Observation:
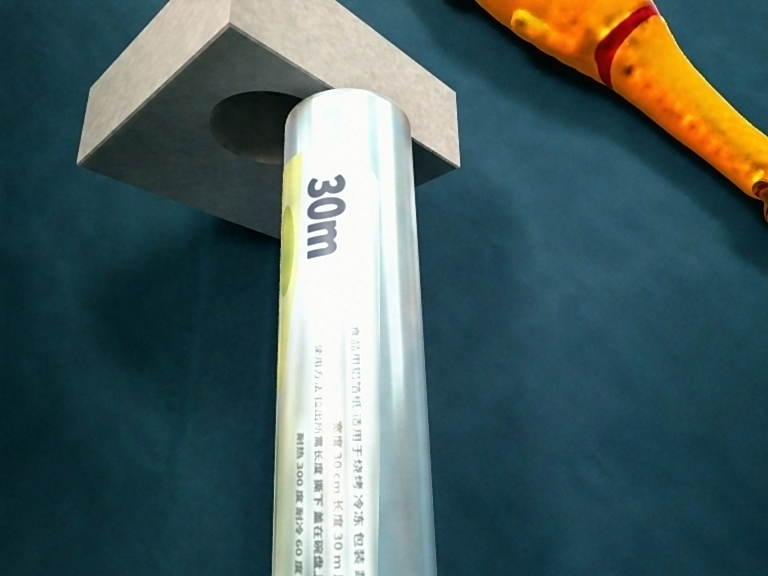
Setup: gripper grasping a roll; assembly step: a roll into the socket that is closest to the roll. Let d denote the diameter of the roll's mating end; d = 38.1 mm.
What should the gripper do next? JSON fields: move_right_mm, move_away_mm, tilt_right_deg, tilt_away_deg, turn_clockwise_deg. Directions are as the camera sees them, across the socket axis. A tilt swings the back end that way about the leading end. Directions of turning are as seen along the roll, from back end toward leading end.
{"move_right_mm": -23.0, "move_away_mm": 6.6, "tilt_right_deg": -1, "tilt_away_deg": 1, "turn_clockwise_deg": 0}
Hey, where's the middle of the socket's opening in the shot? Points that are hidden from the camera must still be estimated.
[272, 131]
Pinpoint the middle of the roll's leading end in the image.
[348, 125]
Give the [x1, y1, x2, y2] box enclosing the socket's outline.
[207, 90, 335, 164]
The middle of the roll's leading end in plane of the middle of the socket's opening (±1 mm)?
Yes
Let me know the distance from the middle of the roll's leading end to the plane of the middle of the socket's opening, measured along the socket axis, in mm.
0.5 mm
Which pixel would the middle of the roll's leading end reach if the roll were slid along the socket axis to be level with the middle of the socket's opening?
[348, 123]
